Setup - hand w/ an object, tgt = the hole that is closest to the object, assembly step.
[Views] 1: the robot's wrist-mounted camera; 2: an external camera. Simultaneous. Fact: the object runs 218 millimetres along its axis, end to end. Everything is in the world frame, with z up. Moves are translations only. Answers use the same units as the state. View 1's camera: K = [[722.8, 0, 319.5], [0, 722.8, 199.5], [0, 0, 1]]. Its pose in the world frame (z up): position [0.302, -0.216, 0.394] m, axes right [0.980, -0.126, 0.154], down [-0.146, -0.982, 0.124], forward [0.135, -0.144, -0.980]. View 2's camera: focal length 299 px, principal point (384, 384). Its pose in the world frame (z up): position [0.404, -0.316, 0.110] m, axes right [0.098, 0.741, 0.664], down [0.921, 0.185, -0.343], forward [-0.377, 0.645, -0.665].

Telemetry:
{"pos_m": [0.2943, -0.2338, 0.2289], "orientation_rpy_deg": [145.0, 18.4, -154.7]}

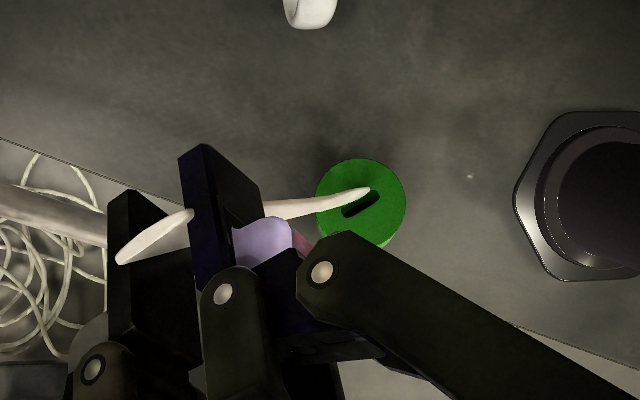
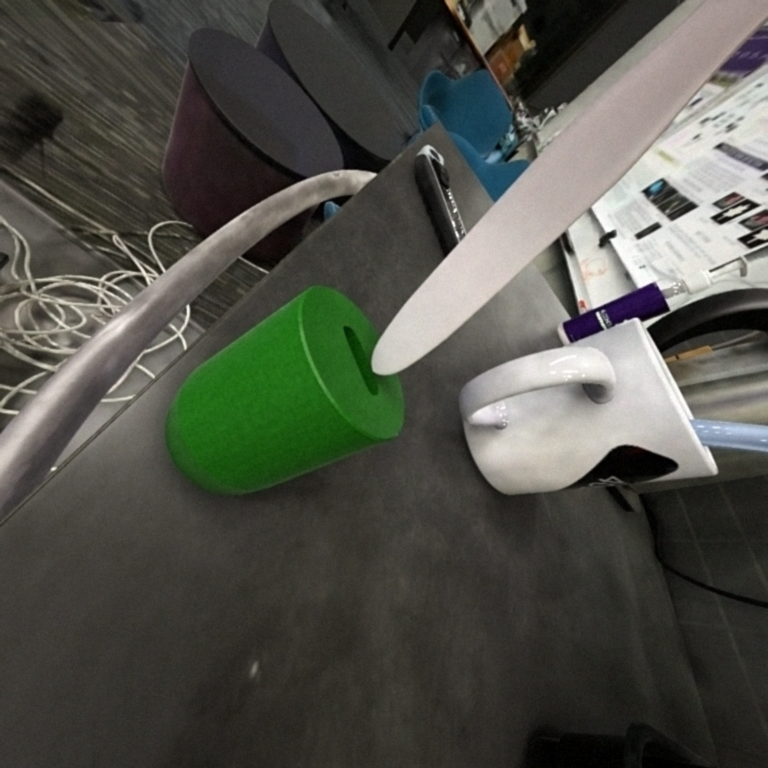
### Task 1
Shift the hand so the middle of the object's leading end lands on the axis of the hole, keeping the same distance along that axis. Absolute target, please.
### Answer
[0.2919, -0.2376, 0.2297]

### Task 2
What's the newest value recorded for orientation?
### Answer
[145.0, 18.4, -154.7]
